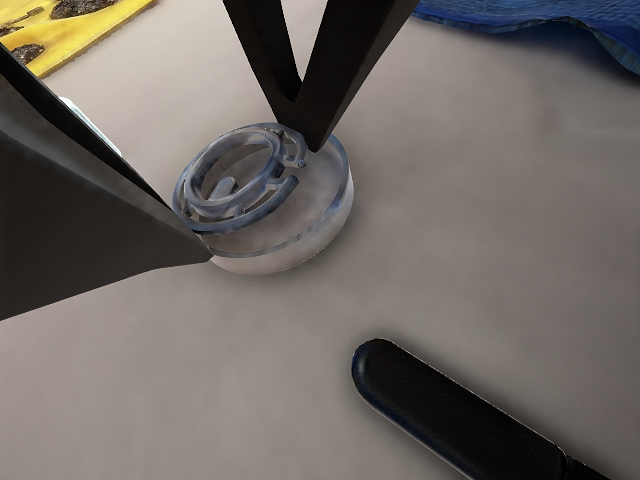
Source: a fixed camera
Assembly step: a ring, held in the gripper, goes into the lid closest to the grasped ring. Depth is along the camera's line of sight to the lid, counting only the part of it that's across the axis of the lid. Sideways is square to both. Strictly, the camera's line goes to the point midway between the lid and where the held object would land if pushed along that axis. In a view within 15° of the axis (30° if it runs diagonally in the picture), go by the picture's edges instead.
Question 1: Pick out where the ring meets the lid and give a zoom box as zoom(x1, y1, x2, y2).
zoom(60, 30, 430, 400)
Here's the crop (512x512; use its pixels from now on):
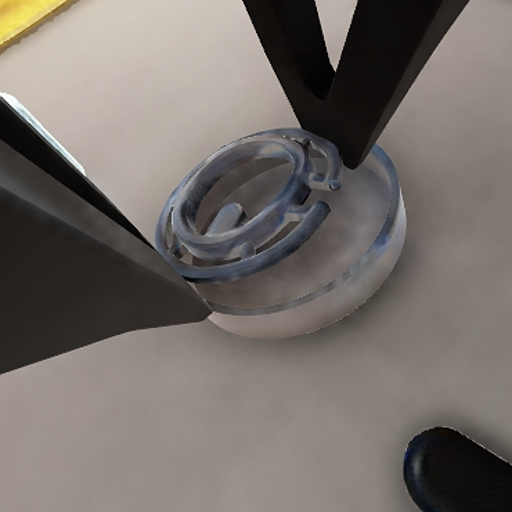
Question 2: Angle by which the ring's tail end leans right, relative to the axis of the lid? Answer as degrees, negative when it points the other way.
-2
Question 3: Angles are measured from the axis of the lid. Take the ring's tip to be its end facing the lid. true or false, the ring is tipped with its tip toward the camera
true
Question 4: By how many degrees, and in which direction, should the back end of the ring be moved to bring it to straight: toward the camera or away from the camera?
6°, toward the camera
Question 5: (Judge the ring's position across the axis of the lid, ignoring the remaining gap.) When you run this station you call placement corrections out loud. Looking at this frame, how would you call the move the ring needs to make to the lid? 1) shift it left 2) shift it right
2
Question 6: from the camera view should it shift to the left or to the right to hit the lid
to the right
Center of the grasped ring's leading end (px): (252, 200)
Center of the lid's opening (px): (278, 209)
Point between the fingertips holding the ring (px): (263, 217)
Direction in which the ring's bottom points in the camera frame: [0.33, 0.60, 0.73]
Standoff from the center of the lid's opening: 3.8 mm
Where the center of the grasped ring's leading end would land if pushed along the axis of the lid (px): (260, 214)
